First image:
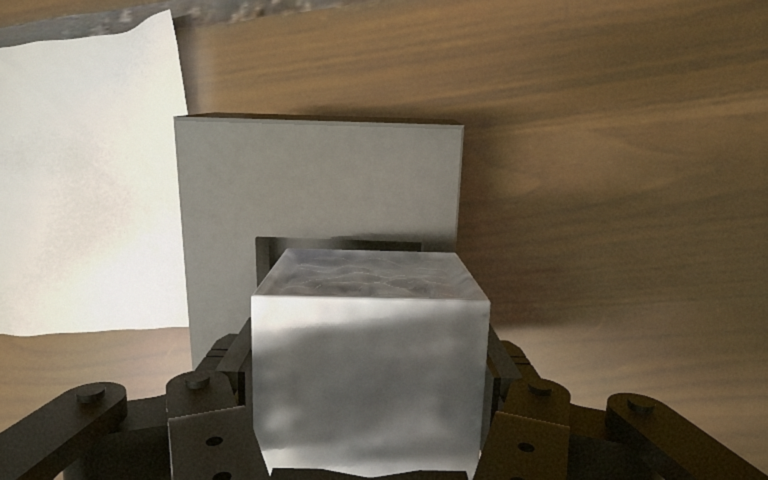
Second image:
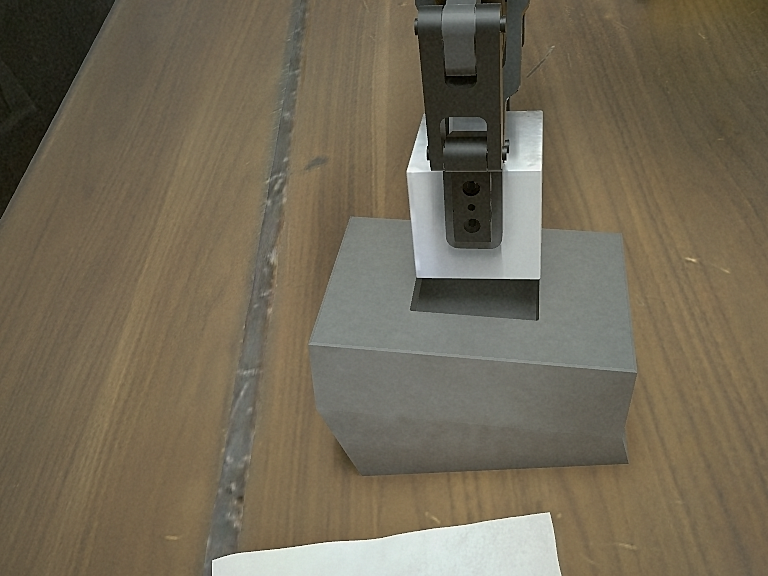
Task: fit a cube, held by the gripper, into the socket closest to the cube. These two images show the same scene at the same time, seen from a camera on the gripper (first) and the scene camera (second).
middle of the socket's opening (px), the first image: (338, 314)
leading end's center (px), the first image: (369, 327)
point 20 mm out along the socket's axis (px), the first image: (330, 340)
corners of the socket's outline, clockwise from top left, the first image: (255, 236), (424, 242), (416, 387), (260, 380)
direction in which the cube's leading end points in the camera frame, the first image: [-0.02, -0.19, 0.98]
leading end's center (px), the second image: (481, 244)
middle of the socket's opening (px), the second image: (478, 274)
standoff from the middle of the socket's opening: 8.2 mm
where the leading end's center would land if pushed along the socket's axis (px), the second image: (480, 258)
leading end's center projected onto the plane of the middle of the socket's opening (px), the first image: (371, 317)
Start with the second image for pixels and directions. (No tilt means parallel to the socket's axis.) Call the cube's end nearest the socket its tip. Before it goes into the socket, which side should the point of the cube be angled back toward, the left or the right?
It should be angled back toward the left.
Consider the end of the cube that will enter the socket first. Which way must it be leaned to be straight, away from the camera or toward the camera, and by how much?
Away from the camera, 3°
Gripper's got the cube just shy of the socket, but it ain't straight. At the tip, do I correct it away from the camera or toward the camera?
Away
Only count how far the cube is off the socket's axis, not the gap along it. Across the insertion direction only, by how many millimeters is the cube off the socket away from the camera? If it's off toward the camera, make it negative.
+11.0 mm
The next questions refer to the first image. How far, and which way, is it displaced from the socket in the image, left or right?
10.9 mm right
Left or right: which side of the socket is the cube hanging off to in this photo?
right
